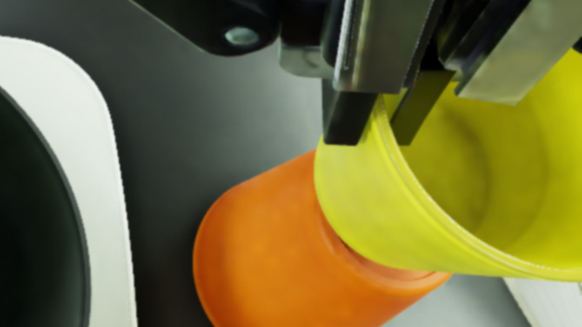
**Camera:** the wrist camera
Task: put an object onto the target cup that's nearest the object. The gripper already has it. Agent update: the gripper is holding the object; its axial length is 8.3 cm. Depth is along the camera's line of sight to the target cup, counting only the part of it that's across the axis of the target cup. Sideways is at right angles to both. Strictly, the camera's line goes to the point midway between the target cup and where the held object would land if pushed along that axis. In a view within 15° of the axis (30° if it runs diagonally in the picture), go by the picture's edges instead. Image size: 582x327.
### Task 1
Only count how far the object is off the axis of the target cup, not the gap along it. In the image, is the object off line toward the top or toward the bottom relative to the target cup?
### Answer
Toward the top
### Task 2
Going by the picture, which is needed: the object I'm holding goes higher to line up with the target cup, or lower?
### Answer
lower
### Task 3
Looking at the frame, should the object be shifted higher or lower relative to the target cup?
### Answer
Lower
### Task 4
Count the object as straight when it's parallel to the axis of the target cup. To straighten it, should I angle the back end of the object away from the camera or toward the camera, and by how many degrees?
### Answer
Away from the camera, 13 degrees
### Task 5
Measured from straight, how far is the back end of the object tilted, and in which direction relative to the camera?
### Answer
13°, toward the camera
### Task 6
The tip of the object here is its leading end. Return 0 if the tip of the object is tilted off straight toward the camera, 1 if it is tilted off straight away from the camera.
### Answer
1
